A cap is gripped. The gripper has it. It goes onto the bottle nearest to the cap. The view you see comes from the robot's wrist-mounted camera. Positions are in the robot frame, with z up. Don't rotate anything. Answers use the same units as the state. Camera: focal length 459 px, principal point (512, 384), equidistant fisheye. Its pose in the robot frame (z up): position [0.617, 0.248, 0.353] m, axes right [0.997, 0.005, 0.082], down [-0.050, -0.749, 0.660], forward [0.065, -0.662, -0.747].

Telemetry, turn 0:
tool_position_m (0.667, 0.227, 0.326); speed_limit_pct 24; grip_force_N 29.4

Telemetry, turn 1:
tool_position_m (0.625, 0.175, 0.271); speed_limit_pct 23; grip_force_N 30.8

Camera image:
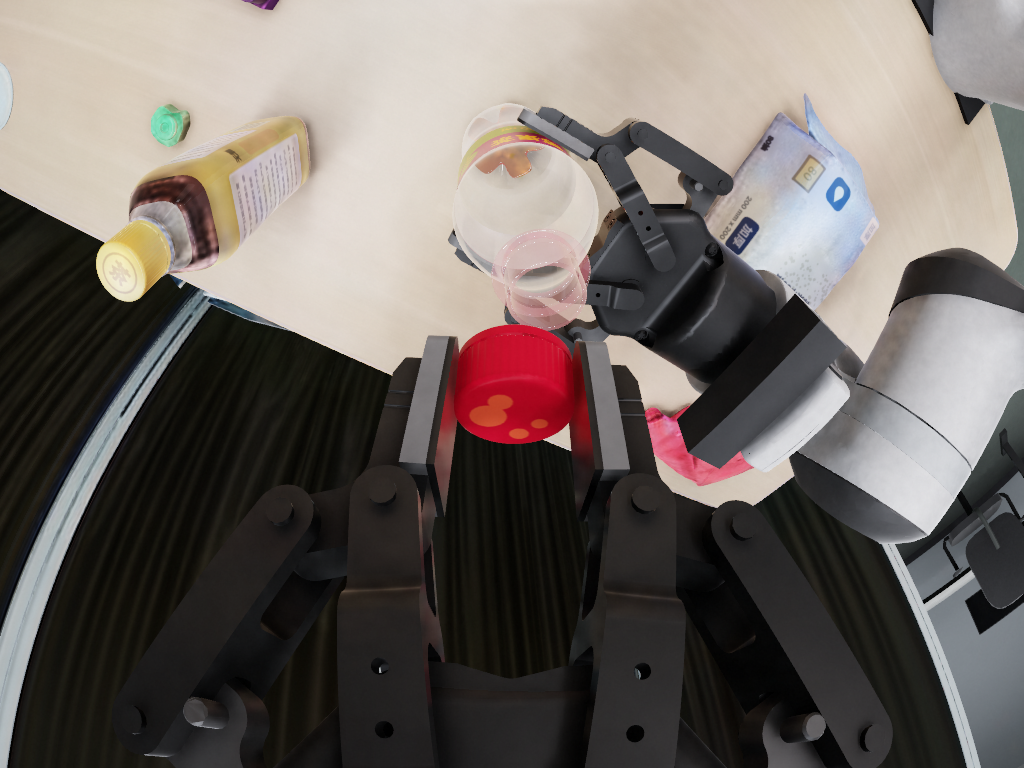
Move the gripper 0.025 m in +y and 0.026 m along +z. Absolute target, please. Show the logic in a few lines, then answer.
Now at (0.625, 0.175, 0.271)
Move by (0.000, 0.025, 0.026)
x: 0.625 + 0.000 = 0.625
y: 0.175 + 0.025 = 0.200
z: 0.271 + 0.026 = 0.297
=> (0.625, 0.200, 0.297)
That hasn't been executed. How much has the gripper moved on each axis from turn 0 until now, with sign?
(-0.042, -0.052, -0.055)
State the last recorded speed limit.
23%
